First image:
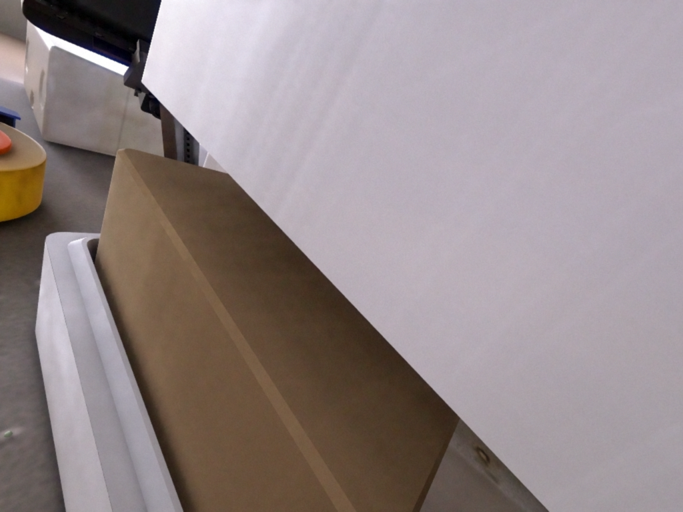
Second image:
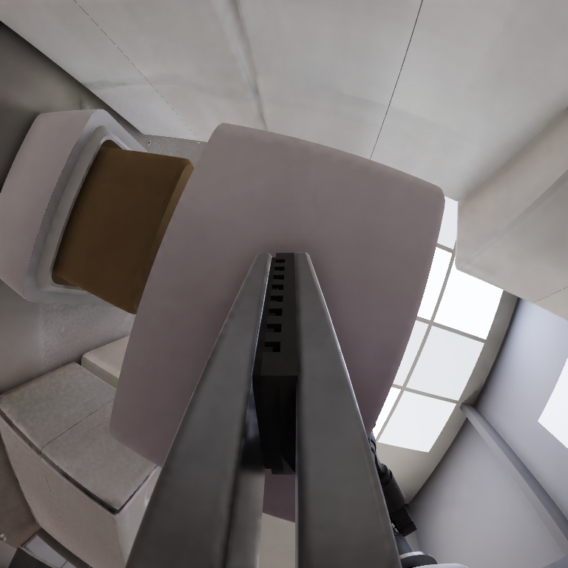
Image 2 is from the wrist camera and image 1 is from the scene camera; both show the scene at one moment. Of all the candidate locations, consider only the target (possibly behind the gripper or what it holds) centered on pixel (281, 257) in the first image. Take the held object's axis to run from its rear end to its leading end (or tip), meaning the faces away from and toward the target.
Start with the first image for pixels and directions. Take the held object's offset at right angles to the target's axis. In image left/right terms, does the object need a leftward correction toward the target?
Yes
